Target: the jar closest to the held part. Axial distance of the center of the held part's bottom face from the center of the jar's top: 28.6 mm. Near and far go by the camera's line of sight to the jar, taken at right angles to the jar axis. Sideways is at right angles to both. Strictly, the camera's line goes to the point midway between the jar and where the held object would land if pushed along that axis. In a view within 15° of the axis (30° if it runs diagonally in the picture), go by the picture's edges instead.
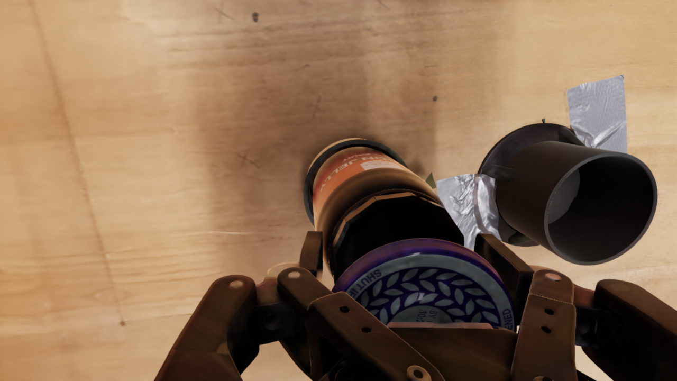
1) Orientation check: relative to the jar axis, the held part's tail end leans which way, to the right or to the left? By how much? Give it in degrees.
left, 6°
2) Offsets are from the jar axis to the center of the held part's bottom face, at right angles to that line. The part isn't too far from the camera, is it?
Yes, it is.
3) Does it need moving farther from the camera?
No.
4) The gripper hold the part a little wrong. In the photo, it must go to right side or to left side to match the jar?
Right side
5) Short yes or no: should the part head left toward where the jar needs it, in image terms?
No
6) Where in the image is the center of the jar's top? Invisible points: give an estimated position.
[400, 262]
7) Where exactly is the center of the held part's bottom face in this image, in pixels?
[416, 322]
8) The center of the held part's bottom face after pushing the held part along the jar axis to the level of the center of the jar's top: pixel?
[396, 282]
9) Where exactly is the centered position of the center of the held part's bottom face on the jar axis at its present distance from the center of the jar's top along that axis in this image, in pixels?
[421, 297]
